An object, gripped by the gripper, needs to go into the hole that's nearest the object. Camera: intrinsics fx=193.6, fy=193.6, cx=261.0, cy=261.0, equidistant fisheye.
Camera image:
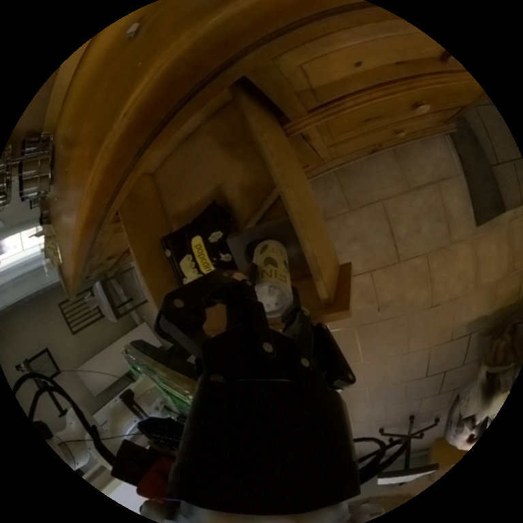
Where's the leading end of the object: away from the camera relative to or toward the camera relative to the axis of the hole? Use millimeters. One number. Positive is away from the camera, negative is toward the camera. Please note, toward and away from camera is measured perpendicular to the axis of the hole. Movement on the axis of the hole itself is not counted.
-6.9
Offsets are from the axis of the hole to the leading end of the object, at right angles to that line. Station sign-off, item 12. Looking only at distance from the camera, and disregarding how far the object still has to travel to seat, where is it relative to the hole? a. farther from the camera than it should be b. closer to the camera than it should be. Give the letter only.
b
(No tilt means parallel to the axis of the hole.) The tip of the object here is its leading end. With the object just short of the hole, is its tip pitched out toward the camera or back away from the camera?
Out toward the camera
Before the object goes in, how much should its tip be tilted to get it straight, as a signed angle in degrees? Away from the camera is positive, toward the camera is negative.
+2°
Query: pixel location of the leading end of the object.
(270, 254)
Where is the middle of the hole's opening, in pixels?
(261, 254)
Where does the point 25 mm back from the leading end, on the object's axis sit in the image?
(270, 263)
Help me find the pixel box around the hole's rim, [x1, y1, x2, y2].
[244, 238, 278, 269]
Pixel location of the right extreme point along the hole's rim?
(278, 257)
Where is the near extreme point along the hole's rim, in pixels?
(263, 238)
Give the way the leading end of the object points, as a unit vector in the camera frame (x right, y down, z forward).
[0.05, -0.48, 0.88]
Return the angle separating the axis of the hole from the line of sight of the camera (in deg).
24°
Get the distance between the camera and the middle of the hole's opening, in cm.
25.5 cm
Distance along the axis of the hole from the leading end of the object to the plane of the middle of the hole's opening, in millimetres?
Hard to tell from this far: about 4 to 31 mm. A closer look would settle it.
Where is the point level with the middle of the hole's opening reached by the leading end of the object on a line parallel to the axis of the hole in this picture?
(270, 251)
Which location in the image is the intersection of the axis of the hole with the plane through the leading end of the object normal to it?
(260, 257)
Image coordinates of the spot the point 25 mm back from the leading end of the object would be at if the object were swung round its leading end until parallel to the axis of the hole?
(269, 262)
